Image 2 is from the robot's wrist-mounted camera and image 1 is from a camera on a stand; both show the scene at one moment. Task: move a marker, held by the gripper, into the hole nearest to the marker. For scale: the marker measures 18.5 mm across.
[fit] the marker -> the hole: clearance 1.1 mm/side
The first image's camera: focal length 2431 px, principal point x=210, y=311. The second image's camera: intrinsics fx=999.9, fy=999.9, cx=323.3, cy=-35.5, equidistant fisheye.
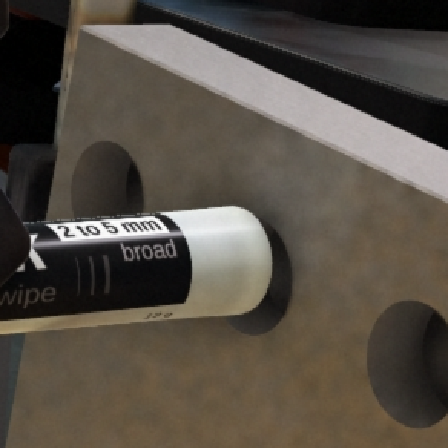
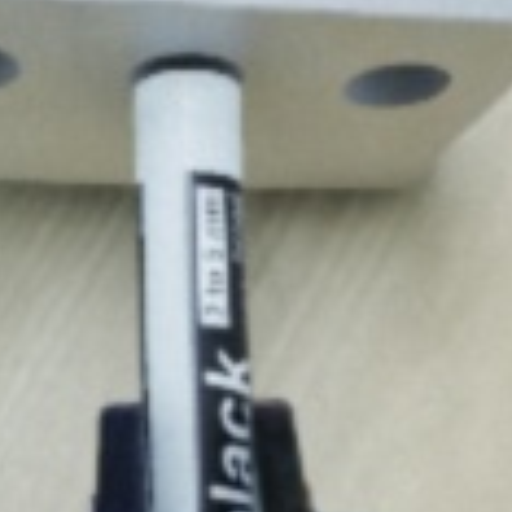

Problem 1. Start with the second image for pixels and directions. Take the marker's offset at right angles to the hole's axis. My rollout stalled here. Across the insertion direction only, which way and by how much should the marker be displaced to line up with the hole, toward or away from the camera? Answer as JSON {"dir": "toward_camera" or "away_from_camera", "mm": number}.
{"dir": "away_from_camera", "mm": 3.0}
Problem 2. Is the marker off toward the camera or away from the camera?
toward the camera
